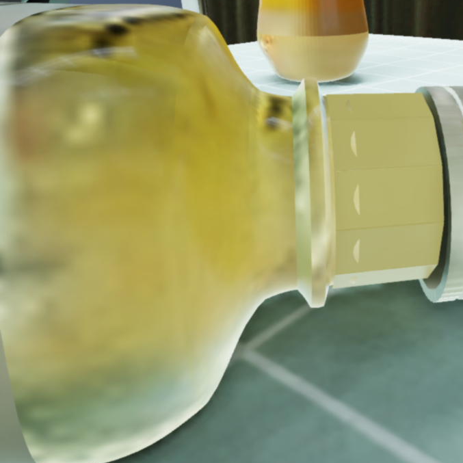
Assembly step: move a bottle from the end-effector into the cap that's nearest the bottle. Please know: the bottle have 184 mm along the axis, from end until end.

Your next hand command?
Shift the bottle 0.0018 m toward the bottom of the picture. Then slide it straight in.

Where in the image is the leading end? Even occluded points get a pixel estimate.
(419, 182)

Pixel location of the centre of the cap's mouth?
(423, 191)

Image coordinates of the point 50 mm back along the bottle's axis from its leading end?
(133, 200)

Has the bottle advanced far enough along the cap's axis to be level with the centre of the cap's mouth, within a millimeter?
yes

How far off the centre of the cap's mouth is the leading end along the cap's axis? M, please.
0.0009 m

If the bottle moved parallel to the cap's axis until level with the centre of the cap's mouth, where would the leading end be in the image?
(423, 182)

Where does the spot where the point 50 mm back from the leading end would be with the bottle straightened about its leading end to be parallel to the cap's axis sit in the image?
(135, 199)
